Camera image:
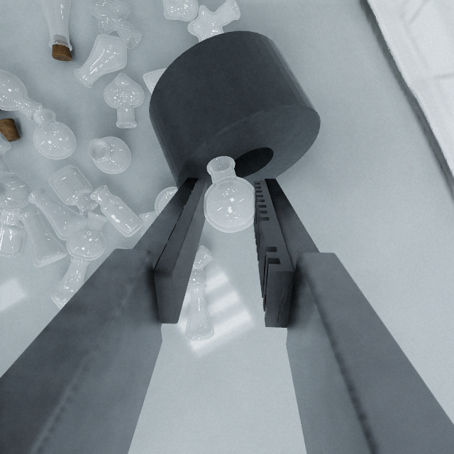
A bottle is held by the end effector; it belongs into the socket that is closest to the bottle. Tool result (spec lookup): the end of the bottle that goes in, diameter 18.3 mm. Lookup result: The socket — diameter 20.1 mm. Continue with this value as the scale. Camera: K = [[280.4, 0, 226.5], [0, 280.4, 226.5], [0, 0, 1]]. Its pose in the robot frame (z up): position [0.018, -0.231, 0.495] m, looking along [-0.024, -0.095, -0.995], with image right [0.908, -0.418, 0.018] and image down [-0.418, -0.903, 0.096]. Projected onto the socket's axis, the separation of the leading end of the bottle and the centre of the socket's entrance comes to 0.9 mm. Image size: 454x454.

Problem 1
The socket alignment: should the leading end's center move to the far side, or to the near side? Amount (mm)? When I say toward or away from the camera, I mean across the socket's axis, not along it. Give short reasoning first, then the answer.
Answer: Leading end at x=220, y=164, socket at x=250, y=164
Gap along the axis ≈ 0.9 mm
Pushed straight in, it lands at x=219, y=162
Its miss has a component of 15.8 px to the near side
Scale that way ≈ 1.2 px/mm
Offset = 15.8 / 1.2 = 13.2 mm
=> 13.2 mm to the far side
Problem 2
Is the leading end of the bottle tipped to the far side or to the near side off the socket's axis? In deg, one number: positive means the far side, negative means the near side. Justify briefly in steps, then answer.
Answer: Leading end at x=220, y=164
20 mm back along its center line: x=233, y=216
If it were straight, that would be at x=243, y=214
The difference has a component of 2.2 px to the near side
At about 0.87 px/mm, that's 2.2 / 0.87 = 2.5 mm
Its back end leans asin(2.5 / 20) = 7° that way, so its leading end points to the far side
=> 7
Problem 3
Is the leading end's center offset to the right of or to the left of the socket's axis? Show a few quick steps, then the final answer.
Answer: Leading end at x=220, y=164, socket at x=250, y=164
Gap along the axis ≈ 0.9 mm
Pushed straight in, it lands at x=219, y=162
Its miss has a component of 26.7 px left
Scale that way ≈ 2.75 px/mm
Offset = 26.7 / 2.75 = 9.7 mm
=> left
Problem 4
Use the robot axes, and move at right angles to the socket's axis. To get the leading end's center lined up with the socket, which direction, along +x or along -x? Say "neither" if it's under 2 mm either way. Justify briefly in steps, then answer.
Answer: Move right ≈ 9.7 mm, along [0.99, 0.02, 0.10]
Move to the far side ≈ 13.1 mm, along [0.10, -0.34, -0.93]
x: 9.7 × 0.99 + 13.1 × 0.1 = 10.9 mm
=> +x
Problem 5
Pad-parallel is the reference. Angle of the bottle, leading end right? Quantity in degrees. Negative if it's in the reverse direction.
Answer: -15
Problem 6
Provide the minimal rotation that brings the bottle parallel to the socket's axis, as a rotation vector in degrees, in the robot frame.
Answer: [7, 3, 8]
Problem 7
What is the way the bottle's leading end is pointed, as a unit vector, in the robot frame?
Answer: [0.17, 0.88, -0.44]
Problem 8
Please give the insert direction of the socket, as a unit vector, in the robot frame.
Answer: [0.01, 0.94, -0.34]
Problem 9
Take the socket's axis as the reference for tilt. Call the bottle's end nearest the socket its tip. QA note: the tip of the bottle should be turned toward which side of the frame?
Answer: Left
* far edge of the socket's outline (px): x=253, y=173
